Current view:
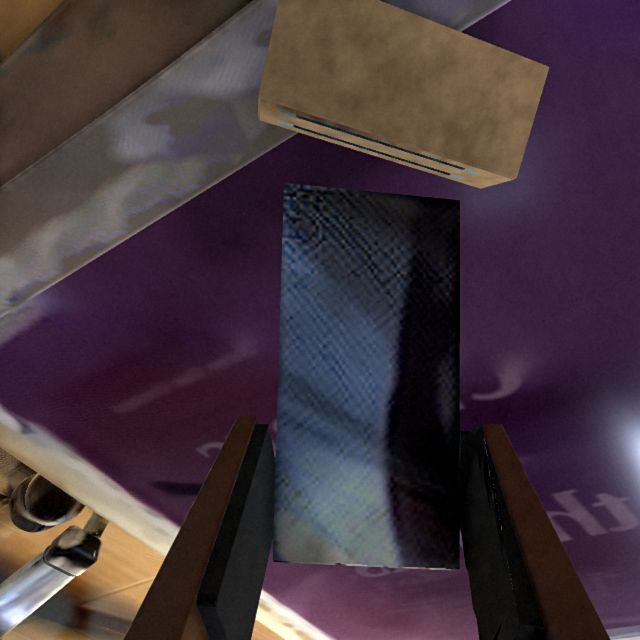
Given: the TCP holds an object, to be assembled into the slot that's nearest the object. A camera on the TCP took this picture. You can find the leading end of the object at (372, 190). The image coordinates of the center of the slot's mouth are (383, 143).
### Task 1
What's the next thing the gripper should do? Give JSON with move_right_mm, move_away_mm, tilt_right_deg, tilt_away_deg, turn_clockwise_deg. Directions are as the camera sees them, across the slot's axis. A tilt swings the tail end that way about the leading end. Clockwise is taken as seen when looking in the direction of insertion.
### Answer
{"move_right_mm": -0.2, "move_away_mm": 0.6, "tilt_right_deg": -12, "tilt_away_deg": 16, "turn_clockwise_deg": 8}
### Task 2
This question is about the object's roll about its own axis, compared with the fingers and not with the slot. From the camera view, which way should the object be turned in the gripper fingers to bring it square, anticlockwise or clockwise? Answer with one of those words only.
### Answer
anticlockwise
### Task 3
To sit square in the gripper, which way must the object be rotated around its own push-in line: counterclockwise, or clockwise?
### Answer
It must be rotated counterclockwise, by 11 degrees.
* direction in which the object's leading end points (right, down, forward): [0.04, -0.99, 0.16]
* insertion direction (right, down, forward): [0.24, -0.96, -0.12]
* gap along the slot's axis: 12 mm
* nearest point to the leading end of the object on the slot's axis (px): (372, 190)
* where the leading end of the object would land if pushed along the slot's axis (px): (384, 143)
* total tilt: 20 deg
